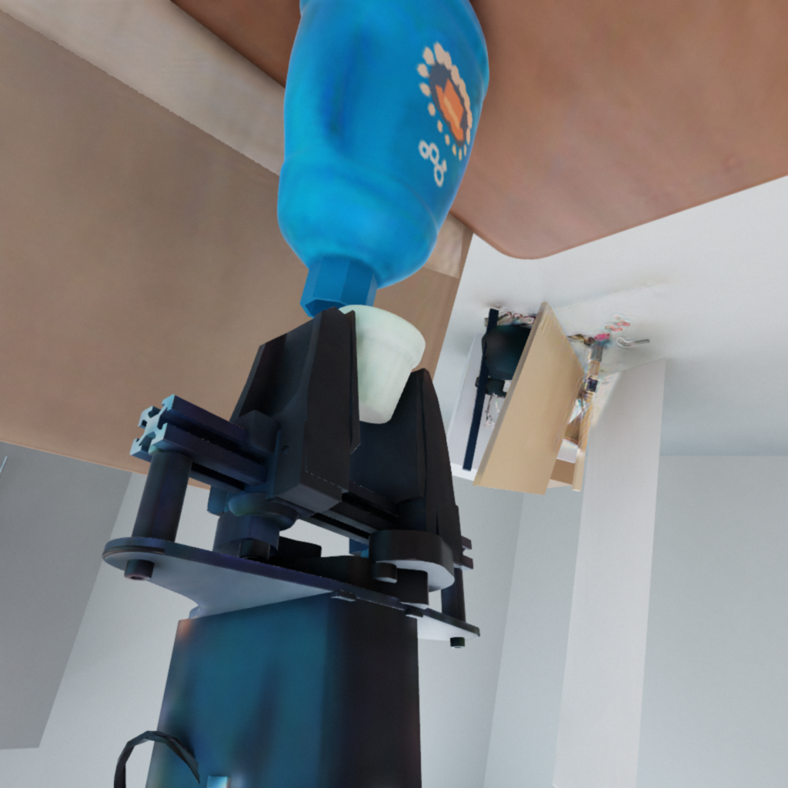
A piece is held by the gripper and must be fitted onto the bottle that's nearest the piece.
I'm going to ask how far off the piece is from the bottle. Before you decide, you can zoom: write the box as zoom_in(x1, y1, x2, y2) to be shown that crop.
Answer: zoom_in(260, 170, 570, 480)
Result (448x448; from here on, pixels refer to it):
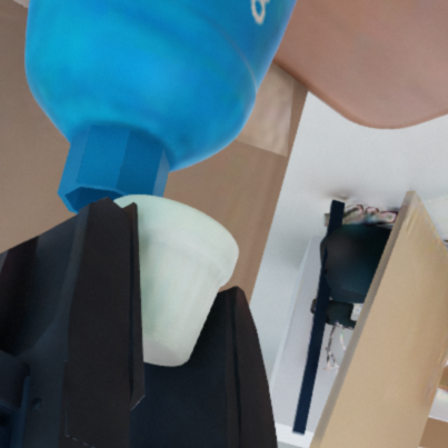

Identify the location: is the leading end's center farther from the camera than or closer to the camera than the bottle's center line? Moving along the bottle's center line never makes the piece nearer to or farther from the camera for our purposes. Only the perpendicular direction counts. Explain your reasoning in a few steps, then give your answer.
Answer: Leading end at (174, 229), bottle at (107, 207)
Gap along the axis ≈ 5.7 mm
Pushed straight on, it lands at (180, 202)
Its miss has a component of 23.6 px closer to the camera
Scale that way ≈ 2.05 px/mm
Offset = 23.6 / 2.05 = 11.5 mm
Answer: Closer

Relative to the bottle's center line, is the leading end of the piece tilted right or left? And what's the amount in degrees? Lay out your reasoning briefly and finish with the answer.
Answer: Leading end at (174, 229)
10 mm back along its center line: (157, 277)
If it were straight, that would be at (162, 279)
The difference has a component of 6.1 px left
At about 5.46 px/mm, that's 6.1 / 5.46 = 1.1 mm
Its back end leans asin(1.1 / 10) = 6° that way, so its leading end points right
Answer: Right, 6°

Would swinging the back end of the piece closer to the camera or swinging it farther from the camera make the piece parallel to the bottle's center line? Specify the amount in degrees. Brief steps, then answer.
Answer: Leading end at (174, 229)
10 mm back along its center line: (157, 277)
If it were straight, that would be at (162, 279)
The difference has a component of 0.3 px closer to the camera
At about 1.74 px/mm, that's 0.3 / 1.74 = 0.2 mm
Its back end leans asin(0.2 / 10) = 1° that way, so its leading end points farther from the camera
Answer: Farther, 1°

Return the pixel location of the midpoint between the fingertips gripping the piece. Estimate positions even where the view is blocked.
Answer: (140, 284)

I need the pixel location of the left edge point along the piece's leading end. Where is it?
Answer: (108, 205)

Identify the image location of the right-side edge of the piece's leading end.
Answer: (238, 253)

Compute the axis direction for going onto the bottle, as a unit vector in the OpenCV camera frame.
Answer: [0.20, -0.94, 0.27]

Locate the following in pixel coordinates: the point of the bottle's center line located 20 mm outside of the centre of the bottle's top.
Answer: (83, 300)

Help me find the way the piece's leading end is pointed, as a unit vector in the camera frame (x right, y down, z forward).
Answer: [0.31, -0.90, 0.30]

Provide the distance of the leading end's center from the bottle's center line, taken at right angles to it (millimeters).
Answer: 17.7 mm
